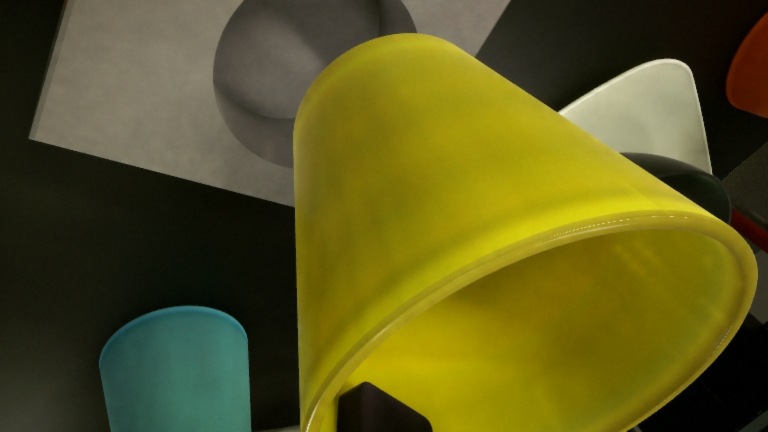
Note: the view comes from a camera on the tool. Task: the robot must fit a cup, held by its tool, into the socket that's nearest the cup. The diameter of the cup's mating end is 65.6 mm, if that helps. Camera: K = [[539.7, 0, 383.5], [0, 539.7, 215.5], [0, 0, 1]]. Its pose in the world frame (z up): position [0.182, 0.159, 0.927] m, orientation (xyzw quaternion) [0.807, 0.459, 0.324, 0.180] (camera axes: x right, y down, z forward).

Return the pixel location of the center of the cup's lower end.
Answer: (392, 128)
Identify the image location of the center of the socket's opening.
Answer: (323, 78)
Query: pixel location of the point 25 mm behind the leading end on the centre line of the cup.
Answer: (422, 183)
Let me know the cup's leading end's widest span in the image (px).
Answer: 202 px
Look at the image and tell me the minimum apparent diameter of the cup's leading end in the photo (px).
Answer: 163 px
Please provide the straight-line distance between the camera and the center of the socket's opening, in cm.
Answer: 17.5 cm
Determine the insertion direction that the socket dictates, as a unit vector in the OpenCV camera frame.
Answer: [-0.36, -0.59, 0.72]
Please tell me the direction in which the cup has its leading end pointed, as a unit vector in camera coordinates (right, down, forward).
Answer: [-0.28, -0.65, 0.71]
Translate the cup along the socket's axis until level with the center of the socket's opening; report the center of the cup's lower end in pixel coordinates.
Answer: (353, 79)
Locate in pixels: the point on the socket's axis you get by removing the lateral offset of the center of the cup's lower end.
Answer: (358, 129)
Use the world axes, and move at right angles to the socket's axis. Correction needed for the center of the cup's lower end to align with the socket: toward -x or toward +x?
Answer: -x
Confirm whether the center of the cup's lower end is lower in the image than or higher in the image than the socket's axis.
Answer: Lower
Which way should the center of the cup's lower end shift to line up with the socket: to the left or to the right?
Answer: Left
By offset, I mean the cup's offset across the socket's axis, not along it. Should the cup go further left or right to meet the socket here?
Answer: left
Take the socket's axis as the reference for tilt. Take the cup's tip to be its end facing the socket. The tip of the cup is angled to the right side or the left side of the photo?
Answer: It is angled to the right side.
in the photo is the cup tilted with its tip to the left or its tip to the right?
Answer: right
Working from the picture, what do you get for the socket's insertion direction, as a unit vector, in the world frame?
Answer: [0.00, 0.00, -1.00]
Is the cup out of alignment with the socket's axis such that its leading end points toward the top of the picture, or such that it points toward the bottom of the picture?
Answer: Up
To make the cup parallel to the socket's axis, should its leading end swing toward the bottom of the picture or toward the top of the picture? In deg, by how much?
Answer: Down, 3 degrees
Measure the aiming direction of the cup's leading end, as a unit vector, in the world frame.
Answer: [-0.02, 0.10, -0.99]
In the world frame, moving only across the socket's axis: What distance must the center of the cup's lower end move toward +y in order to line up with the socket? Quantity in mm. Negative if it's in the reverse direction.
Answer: -8.4
